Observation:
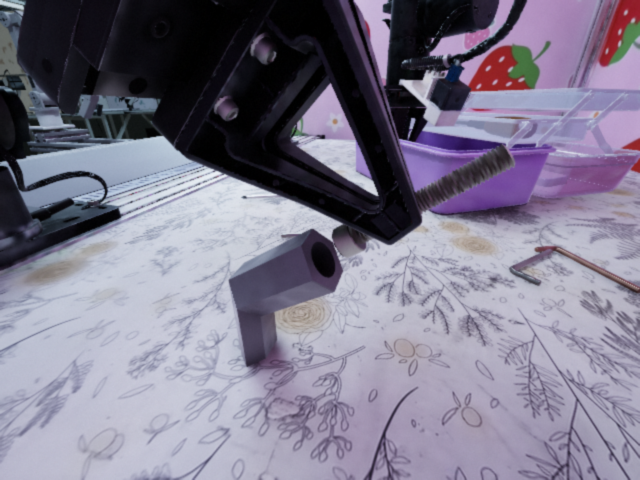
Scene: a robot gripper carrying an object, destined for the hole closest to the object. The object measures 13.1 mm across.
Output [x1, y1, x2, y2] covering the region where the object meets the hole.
[280, 140, 470, 330]
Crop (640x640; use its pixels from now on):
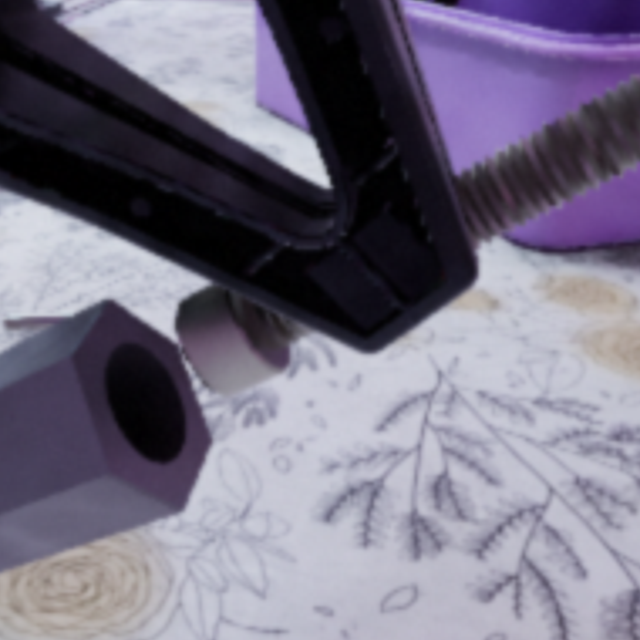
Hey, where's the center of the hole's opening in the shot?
[147, 402]
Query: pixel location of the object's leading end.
[205, 349]
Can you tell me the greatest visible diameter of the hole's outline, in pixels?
128 px
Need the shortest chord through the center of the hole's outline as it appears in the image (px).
70 px
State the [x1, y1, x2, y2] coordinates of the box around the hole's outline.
[105, 342, 185, 463]
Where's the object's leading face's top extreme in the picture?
[180, 301]
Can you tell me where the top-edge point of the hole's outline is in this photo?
[122, 343]
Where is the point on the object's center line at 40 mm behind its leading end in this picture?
[527, 179]
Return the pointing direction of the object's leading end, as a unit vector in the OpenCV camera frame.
[-0.77, 0.43, 0.47]
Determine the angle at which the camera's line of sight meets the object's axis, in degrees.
65°
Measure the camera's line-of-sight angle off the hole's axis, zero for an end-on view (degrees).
57°
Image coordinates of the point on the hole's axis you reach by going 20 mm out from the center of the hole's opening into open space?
[288, 343]
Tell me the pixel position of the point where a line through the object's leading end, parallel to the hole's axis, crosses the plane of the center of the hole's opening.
[151, 373]
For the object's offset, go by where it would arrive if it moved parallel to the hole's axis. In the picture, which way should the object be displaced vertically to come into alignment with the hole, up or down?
Down
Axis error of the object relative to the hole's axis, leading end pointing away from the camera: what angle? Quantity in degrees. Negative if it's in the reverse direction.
-4
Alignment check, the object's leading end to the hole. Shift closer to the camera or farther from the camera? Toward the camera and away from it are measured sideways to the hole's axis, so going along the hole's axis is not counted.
Closer
